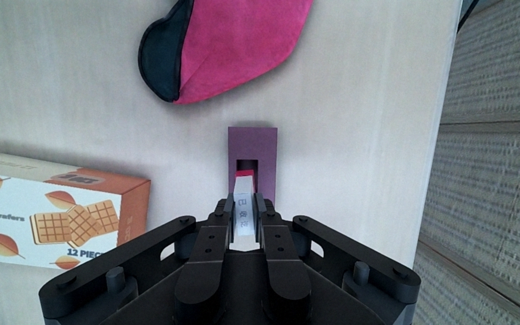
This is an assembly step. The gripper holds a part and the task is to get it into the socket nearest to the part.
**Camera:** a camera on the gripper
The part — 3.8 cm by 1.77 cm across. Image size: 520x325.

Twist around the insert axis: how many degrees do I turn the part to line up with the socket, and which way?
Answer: 6°, clockwise
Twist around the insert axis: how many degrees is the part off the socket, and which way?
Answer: 6°, counterclockwise
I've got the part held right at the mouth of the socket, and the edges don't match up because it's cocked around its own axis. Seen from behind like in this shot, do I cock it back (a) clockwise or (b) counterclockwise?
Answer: a
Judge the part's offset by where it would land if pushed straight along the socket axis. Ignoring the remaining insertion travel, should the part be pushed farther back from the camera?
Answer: No.
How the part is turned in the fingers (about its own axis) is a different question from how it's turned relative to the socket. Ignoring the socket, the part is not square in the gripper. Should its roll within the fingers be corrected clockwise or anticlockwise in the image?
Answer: Clockwise
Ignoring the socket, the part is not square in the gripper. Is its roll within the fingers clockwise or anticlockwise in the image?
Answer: Anticlockwise
